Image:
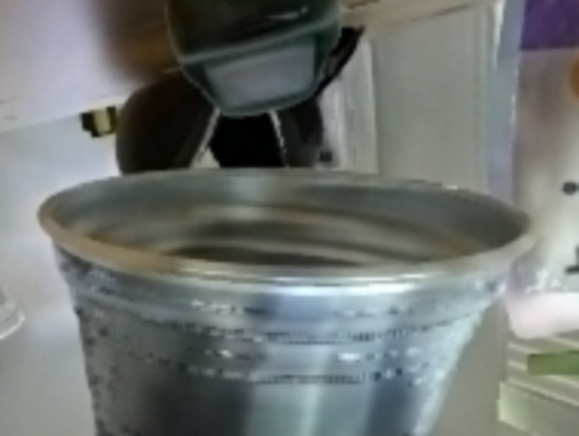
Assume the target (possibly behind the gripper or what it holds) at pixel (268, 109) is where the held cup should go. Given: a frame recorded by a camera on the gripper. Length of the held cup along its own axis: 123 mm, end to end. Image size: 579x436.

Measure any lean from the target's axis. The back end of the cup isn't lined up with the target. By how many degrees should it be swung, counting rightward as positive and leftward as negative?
+13°
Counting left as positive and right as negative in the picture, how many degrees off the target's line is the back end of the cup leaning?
13°
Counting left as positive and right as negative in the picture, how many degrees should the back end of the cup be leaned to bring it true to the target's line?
-13°
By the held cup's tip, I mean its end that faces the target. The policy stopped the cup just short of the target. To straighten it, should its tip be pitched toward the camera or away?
Its tip should be pitched away from the camera.
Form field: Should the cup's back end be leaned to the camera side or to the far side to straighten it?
The back end should be leaned 2° to the camera side.
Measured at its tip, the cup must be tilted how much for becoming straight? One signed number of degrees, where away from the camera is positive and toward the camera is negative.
+2°
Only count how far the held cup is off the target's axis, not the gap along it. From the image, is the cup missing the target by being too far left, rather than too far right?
Yes
